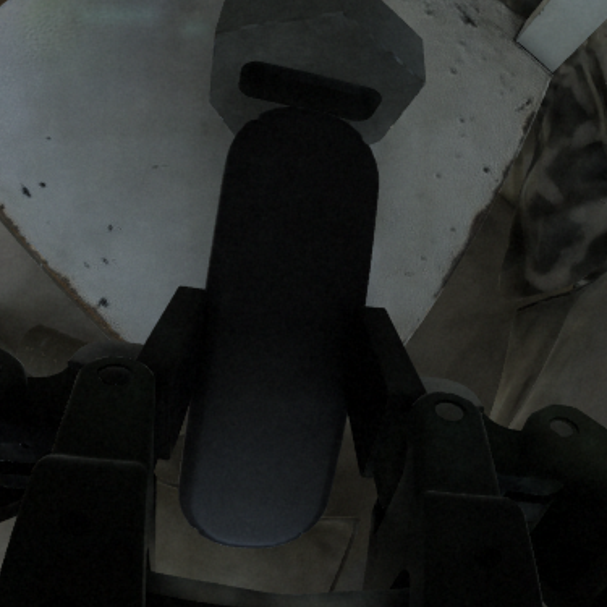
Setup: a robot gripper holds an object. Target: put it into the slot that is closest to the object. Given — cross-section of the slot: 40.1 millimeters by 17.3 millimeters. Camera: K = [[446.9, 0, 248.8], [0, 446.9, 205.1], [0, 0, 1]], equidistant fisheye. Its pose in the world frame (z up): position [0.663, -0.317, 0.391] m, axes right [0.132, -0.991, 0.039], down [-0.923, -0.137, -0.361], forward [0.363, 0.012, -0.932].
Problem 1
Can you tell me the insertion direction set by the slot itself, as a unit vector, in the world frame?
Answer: [1.00, -0.03, 0.00]

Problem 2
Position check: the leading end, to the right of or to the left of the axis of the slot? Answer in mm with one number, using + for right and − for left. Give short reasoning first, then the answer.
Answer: Leading end at [309, 113], slot at [309, 92]
Gap along the axis ≈ 11.5 mm
Pushed straight in, it lands at [313, 78]
Its miss has a component of 2.4 px right
Scale that way ≈ 3.65 px/mm
Offset = 2.4 / 3.65 = 0.7 mm
Final answer: 0.7

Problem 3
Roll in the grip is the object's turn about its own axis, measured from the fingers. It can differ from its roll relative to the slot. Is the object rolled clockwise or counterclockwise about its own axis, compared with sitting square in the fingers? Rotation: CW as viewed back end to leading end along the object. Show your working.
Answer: Across its leading end, its midline runs from [274, 106] to [343, 121]
Square in the fingers, that would run from [273, 108] to [345, 119]
So it's rolled about 10° clockwise
Final answer: clockwise

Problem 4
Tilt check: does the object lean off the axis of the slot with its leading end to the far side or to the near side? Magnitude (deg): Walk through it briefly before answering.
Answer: If it were straight, the object would be seen about 56° from end-on
It's seen about 69° from end-on
Its back end leans 69 - 56 = 13° to the far side, so its leading end points to the near side
Final answer: 13° to the near side

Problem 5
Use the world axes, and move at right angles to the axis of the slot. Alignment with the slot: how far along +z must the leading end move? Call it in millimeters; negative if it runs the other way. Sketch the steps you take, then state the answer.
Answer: Move right ≈ -0.7 mm, along [-0.03, -1.00, 0.09]
Move to the far side ≈ 6.4 mm, along [0.00, -0.09, -1.00]
z: -0.7 × 0.09 + 6.4 × -1.0 = -6.5 mm
Final answer: -6.5

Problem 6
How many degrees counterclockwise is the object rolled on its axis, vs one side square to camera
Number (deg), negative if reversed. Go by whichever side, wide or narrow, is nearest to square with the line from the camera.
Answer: -14

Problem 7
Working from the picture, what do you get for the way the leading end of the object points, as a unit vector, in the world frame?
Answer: [0.98, -0.01, 0.22]

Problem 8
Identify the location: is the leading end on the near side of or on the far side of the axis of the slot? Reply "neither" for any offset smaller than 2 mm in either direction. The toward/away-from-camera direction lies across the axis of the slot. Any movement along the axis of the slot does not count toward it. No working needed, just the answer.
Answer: near side

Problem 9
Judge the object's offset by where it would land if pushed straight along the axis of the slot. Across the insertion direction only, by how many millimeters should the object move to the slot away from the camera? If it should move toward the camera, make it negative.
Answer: +6.4 mm

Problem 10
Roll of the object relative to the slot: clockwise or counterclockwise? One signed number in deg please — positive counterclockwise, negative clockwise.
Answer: -3

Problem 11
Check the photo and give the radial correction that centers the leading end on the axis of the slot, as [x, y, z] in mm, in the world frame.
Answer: [0.0, 0.1, -6.4]
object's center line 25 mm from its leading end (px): [297, 210]
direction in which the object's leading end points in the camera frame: [0.15, -0.98, 0.15]
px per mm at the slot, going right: 3.6
